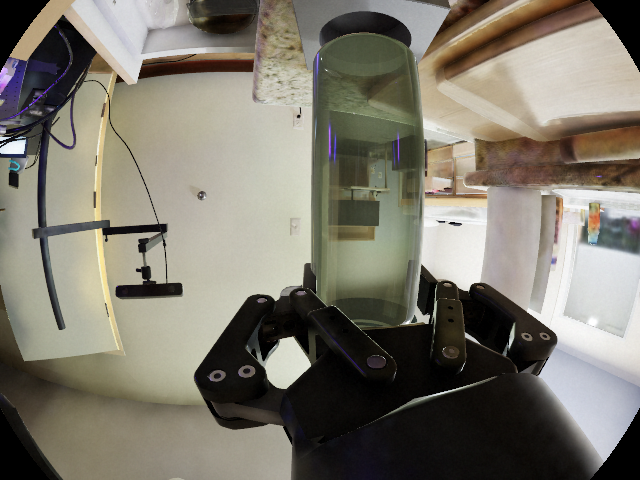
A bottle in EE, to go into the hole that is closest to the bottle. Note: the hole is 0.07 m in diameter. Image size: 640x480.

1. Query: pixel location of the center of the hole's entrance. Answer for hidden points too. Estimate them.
[365, 40]
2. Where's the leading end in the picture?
[364, 57]
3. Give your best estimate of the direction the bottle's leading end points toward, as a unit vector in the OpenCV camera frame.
[0.01, -0.99, -0.15]
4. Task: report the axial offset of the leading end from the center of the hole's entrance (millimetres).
26.6 mm
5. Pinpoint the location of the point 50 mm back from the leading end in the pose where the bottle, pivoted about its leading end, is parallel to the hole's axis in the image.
[367, 123]
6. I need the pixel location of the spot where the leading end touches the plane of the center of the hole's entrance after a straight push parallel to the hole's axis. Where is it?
[362, 30]
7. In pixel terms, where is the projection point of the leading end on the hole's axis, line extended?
[366, 67]
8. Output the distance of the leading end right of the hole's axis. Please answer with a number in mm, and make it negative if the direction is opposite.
-1.1
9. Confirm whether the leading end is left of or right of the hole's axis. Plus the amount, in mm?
Left, 1.1 mm
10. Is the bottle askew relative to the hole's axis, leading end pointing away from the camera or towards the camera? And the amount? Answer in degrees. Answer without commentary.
Towards, 1°
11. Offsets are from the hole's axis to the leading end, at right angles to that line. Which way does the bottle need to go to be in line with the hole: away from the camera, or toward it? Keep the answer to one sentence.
It needs to go away from the camera.
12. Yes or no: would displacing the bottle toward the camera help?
No
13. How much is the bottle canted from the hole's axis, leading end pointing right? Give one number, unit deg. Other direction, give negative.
0
